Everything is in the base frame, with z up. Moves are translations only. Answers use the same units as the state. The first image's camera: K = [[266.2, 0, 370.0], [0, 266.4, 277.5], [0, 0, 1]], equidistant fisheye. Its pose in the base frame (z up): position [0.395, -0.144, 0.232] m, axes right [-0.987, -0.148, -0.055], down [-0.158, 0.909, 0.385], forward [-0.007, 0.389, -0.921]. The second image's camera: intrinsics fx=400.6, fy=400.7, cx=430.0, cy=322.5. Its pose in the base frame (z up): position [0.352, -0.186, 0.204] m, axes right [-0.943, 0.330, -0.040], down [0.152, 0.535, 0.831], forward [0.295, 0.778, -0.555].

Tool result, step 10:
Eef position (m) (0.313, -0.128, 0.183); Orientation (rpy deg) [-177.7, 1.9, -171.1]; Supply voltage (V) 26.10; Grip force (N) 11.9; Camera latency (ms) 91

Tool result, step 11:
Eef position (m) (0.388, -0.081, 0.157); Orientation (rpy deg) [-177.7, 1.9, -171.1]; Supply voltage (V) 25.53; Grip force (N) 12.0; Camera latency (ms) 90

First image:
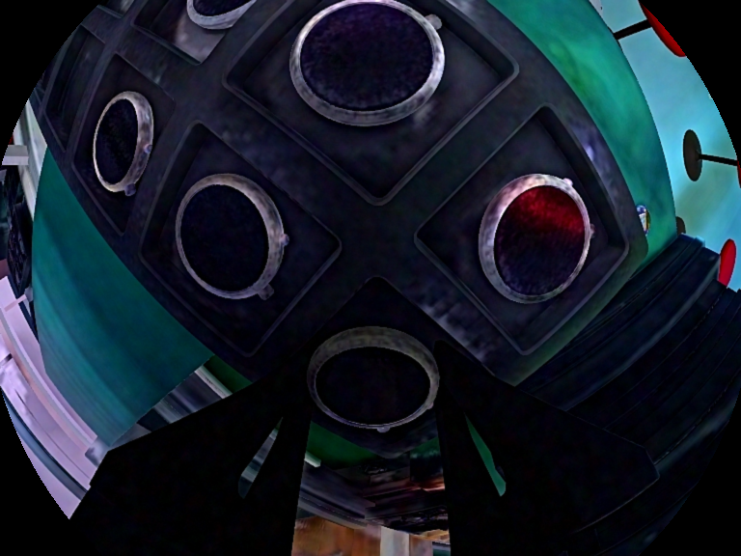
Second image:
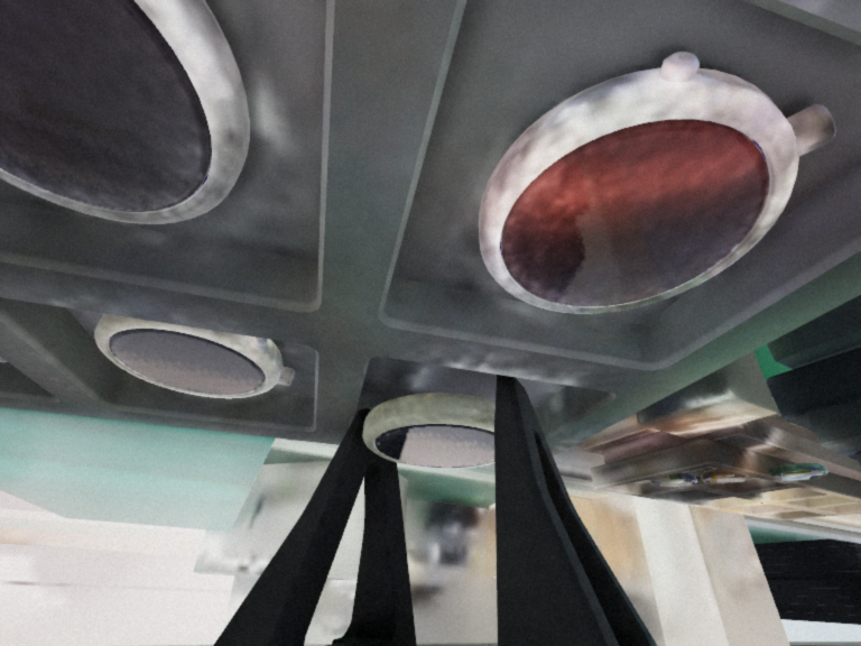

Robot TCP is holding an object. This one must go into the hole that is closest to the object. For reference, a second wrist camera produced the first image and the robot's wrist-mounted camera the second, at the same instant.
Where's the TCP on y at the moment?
-0.081
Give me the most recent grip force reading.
12.0 N
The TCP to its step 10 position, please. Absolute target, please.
(0.313, -0.128, 0.183)
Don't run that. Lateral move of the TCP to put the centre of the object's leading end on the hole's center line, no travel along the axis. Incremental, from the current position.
(-0.005, 0.005, 0.000)
